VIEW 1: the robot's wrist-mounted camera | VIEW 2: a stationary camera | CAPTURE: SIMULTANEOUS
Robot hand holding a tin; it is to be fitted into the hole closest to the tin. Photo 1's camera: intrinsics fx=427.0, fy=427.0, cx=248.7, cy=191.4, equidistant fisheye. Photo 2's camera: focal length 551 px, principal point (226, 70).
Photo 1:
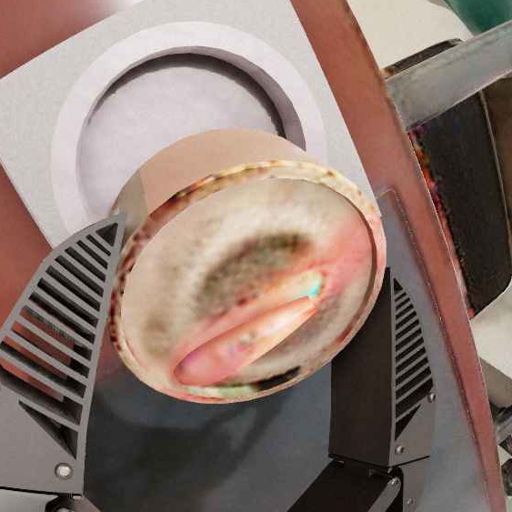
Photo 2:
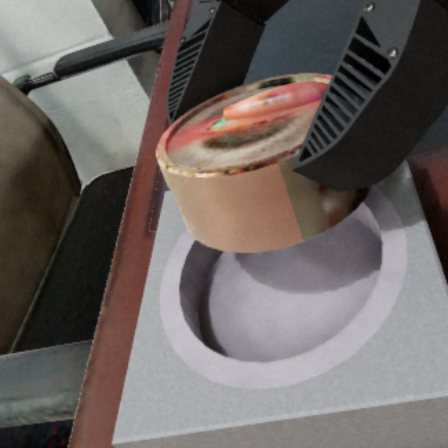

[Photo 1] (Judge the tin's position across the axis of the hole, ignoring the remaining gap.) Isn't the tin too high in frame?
No

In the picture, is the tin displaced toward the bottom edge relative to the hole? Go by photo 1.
Yes

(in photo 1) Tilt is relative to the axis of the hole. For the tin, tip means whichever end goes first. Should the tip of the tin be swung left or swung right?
It should be swung right.

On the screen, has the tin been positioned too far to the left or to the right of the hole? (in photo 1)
It has been positioned too far to the right.

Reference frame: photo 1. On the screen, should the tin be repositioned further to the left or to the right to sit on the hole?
It should be repositioned further to the left.

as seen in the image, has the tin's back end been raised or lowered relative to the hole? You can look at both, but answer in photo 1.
it's been lowered.

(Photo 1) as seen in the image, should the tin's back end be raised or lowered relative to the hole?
it should be raised.
